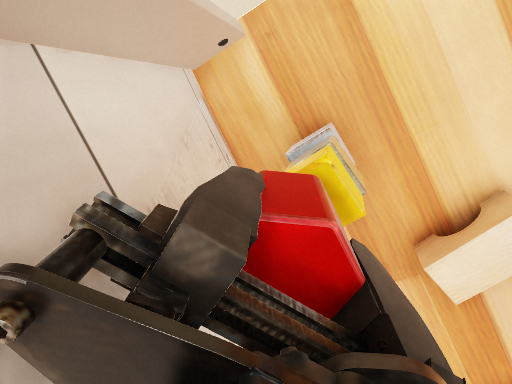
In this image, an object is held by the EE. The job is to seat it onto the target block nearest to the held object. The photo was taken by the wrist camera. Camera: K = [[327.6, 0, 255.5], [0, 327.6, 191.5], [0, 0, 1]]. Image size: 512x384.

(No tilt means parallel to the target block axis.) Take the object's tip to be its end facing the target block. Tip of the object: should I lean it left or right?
Right.
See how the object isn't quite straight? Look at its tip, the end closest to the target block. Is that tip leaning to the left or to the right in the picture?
Left
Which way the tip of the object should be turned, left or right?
It should be turned to the right.
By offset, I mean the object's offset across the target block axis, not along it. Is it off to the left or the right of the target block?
left
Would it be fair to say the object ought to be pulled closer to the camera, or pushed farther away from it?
pulled
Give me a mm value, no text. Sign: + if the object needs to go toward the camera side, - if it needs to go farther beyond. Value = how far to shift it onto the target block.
7
